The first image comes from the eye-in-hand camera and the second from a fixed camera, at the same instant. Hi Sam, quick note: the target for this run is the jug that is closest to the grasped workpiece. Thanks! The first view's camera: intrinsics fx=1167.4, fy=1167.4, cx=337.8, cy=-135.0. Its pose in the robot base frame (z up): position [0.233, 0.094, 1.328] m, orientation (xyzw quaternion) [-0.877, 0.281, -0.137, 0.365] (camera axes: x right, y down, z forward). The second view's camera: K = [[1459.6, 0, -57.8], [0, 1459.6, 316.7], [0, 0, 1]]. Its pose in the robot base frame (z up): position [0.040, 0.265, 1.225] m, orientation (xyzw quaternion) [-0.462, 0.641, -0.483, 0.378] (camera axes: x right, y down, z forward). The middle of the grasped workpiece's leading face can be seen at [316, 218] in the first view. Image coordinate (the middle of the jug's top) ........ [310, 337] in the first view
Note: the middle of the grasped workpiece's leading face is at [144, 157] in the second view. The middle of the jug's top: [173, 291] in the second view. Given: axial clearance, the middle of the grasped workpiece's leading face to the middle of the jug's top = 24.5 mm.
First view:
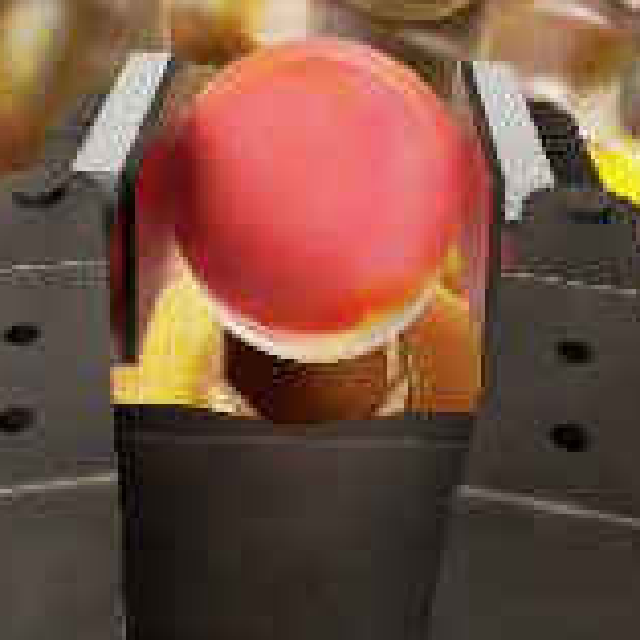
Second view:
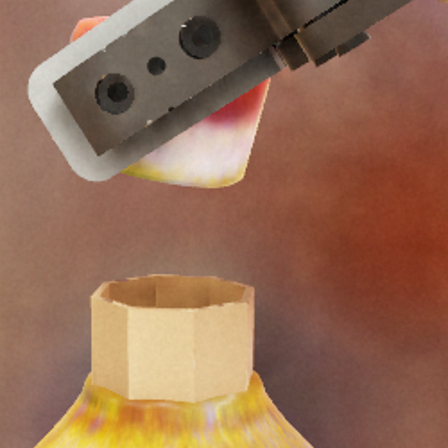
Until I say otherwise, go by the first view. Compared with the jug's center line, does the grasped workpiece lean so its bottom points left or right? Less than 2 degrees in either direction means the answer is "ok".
ok
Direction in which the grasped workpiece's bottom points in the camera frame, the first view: [-0.02, 0.51, 0.86]
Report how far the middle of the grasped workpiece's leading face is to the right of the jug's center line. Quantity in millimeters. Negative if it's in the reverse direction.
0.2
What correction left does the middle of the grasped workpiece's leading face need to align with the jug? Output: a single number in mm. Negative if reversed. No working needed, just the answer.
0.2
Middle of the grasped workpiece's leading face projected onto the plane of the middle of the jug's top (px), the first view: [312, 302]
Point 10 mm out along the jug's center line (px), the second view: [173, 237]
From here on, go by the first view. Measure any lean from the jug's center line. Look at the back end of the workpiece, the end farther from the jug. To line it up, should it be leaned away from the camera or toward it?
Away
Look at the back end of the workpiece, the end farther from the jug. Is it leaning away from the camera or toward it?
Toward it
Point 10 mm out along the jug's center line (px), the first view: [311, 306]
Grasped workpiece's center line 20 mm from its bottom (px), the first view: [318, 175]
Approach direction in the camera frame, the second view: [0.04, 0.97, 0.25]
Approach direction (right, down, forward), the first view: [-0.04, 0.72, 0.70]
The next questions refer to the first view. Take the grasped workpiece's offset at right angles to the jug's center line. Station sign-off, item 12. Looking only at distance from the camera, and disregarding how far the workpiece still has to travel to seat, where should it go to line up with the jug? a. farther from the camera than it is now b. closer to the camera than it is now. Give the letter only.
b
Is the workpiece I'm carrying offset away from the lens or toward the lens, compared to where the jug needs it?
It's offset away from the lens.
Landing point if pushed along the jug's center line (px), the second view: [144, 289]
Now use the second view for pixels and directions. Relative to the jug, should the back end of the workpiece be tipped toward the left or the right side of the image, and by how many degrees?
Toward the left side, 14 degrees
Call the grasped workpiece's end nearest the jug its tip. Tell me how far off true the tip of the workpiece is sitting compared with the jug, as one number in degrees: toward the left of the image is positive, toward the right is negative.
14°
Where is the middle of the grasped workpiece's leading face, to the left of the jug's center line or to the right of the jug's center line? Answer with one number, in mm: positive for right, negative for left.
-5.1
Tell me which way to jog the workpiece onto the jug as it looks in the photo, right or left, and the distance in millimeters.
Right, 5.1 millimeters
